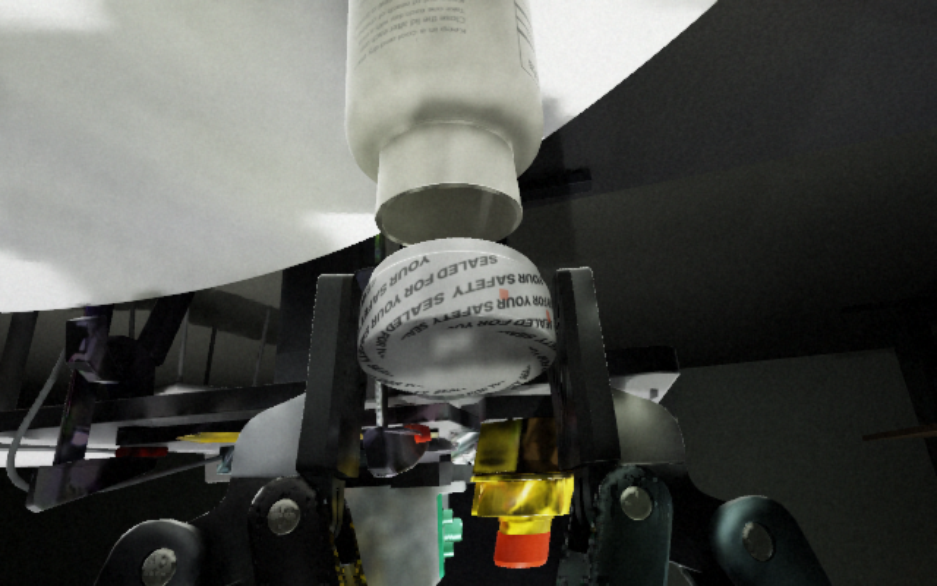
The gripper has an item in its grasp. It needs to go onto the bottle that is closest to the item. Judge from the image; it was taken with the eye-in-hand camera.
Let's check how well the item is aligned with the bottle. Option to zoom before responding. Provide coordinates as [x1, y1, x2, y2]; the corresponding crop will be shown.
[310, 110, 640, 440]
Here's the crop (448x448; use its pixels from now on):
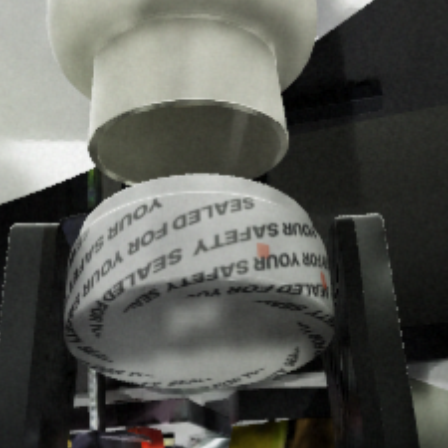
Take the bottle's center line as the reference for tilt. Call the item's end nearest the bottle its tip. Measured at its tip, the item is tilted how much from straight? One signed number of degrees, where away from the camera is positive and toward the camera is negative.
+11°
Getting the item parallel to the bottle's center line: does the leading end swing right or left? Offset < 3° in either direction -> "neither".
neither
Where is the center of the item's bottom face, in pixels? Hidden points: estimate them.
(197, 243)
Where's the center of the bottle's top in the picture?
(189, 153)
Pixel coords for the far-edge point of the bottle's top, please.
(191, 194)
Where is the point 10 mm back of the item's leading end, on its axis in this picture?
(199, 299)
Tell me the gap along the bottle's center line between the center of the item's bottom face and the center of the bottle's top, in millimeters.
15
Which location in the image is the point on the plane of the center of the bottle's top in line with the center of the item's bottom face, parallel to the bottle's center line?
(193, 158)
